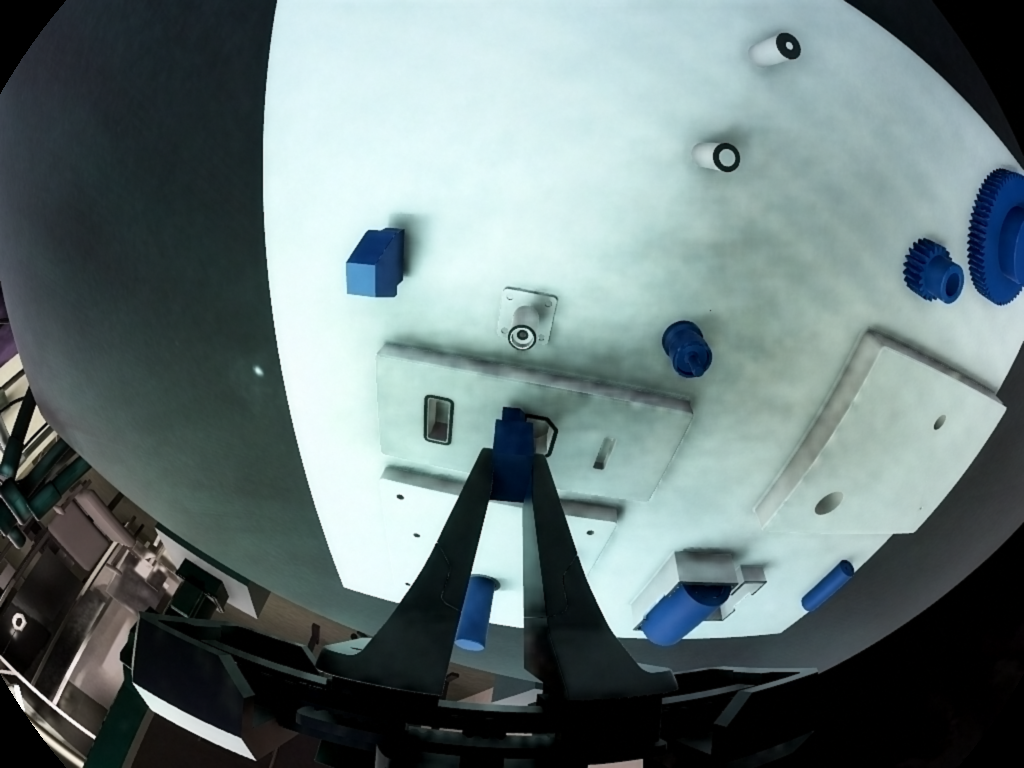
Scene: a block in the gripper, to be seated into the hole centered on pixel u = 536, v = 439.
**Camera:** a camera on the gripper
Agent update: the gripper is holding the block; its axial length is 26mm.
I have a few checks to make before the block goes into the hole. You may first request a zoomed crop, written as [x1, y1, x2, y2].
[420, 350, 590, 520]
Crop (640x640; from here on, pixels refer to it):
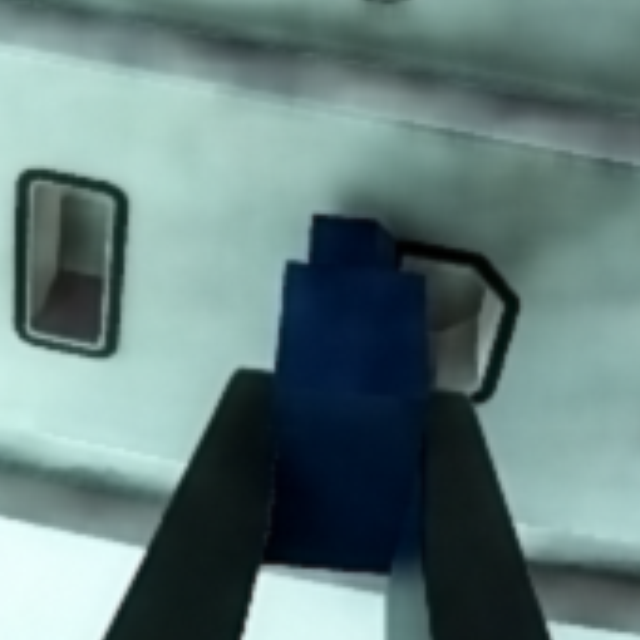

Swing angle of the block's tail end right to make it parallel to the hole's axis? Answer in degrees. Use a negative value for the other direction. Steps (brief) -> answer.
Leading end at (346, 288)
20 mm back along its center line: (340, 434)
If it were straight, that would be at (320, 436)
The difference has a component of 20.1 px right
At about 11.83 px/mm, that's 20.1 / 11.83 = 1.7 mm
Its tail end leans asin(1.7 / 20) = 5° that way, so its leading end points left
=> -5

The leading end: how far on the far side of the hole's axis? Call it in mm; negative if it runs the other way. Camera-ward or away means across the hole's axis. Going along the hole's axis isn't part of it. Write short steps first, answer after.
Leading end at (346, 288), hole at (436, 338)
Gap along the axis ≈ 2.6 mm
Pushed straight in, it lands at (349, 271)
Its miss has a component of 55.0 px closer to the camera
Scale that way ≈ 7.84 px/mm
Offset = 55.0 / 7.84 = 7.0 mm
=> -7.0

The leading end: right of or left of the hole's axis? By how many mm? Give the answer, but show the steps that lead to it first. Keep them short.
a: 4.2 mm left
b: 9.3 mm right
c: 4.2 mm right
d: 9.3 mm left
Leading end at (346, 288), hole at (436, 338)
Gap along the axis ≈ 2.6 mm
Pushed straight in, it lands at (349, 271)
Its miss has a component of 95.6 px left
Scale that way ≈ 10.27 px/mm
Offset = 95.6 / 10.27 = 9.3 mm
=> d

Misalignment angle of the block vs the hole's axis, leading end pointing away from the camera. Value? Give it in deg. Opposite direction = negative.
1

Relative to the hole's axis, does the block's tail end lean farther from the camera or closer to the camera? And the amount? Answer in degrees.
closer, 1°

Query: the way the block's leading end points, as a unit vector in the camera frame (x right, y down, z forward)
[0.02, -0.54, 0.84]
